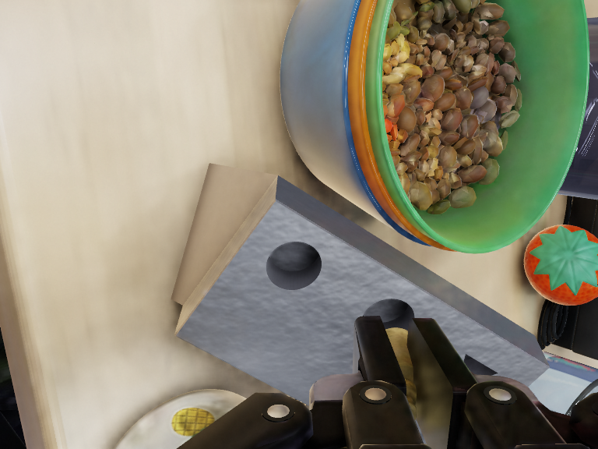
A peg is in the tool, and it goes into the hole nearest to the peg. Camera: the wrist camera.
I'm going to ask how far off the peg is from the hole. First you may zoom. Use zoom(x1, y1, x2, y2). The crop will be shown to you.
zoom(270, 220, 480, 430)
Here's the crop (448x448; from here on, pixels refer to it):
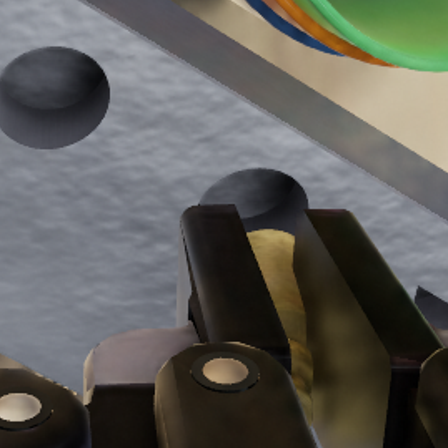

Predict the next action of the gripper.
Tilt the peg's tail end 3° to the right, pivoting on its leading end. Move the peg 8.6 mm away from the viewer. Then push it straight in.
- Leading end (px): [260, 266]
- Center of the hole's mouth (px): [251, 216]
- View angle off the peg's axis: 38°
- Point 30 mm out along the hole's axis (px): [276, 359]
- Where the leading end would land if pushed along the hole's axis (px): [243, 167]
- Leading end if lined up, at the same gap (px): [269, 317]
